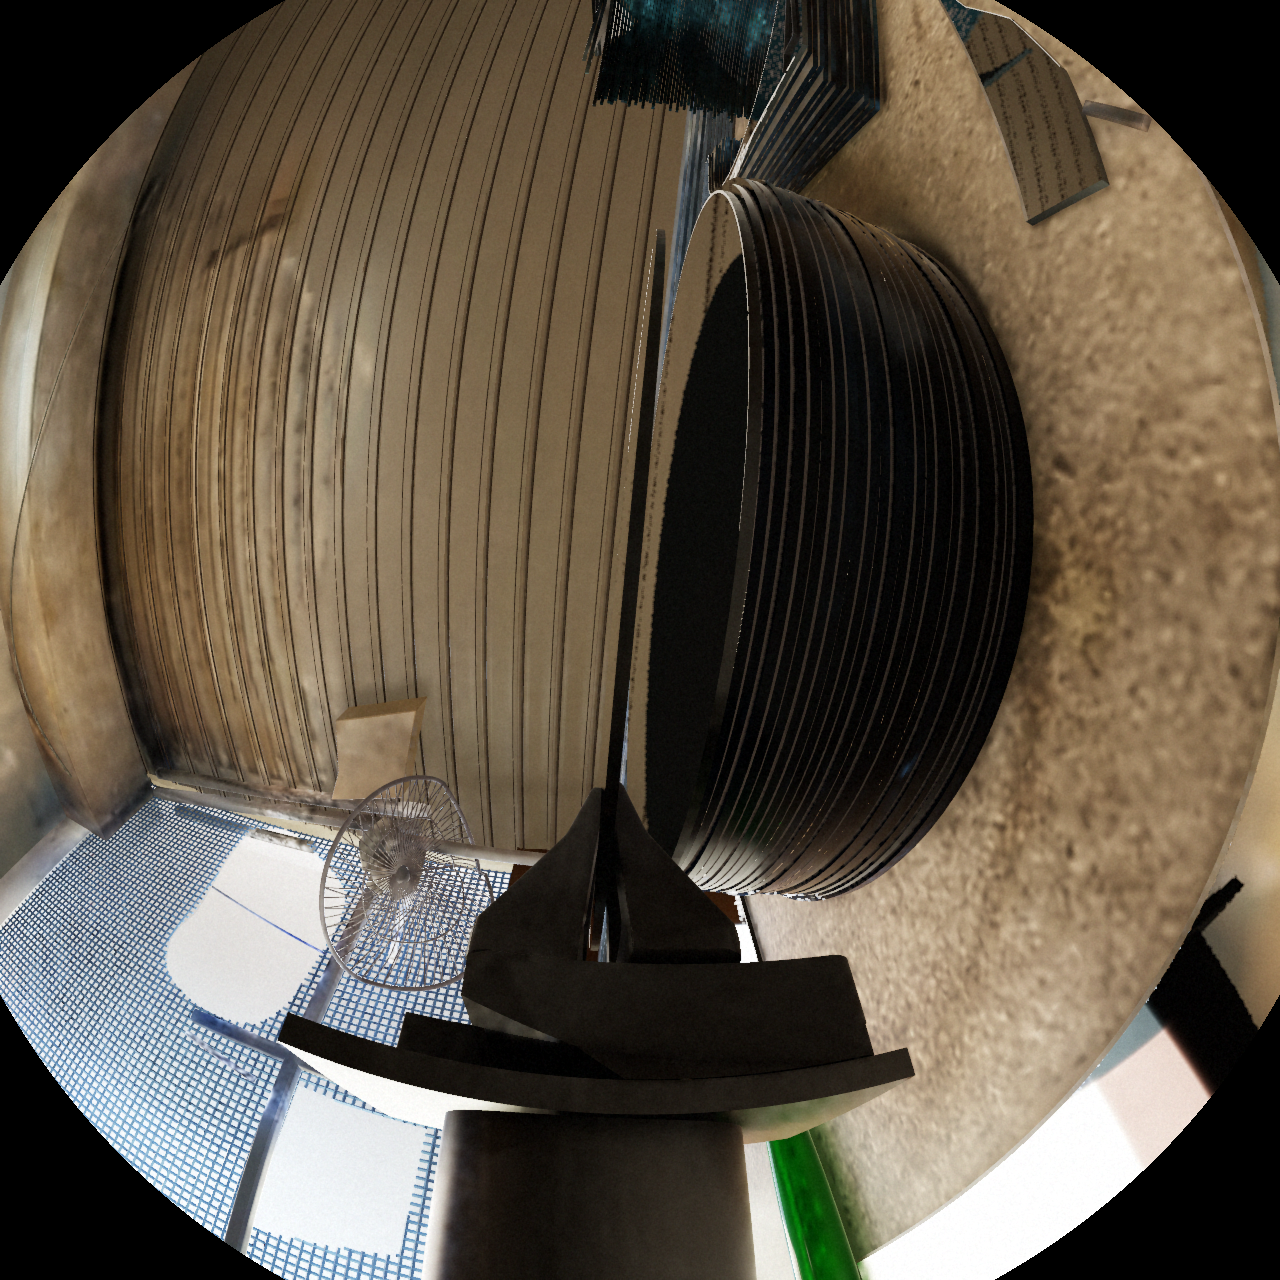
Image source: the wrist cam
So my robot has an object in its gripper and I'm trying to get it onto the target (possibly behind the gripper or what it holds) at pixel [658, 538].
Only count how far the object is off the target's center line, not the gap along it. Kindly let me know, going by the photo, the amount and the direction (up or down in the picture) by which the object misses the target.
Down, 25 mm

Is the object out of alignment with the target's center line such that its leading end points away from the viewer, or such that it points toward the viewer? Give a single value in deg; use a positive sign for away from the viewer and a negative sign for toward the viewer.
0

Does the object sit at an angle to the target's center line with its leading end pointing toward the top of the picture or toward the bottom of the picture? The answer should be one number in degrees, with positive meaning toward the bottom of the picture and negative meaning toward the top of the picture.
0

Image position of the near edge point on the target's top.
(743, 500)

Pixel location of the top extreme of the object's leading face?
(652, 289)

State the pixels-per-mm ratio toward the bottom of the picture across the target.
2.1

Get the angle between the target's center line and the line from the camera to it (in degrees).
85 degrees

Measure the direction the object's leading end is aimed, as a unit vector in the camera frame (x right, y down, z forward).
[0.99, 0.09, 0.06]

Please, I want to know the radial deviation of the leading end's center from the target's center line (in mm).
26 mm
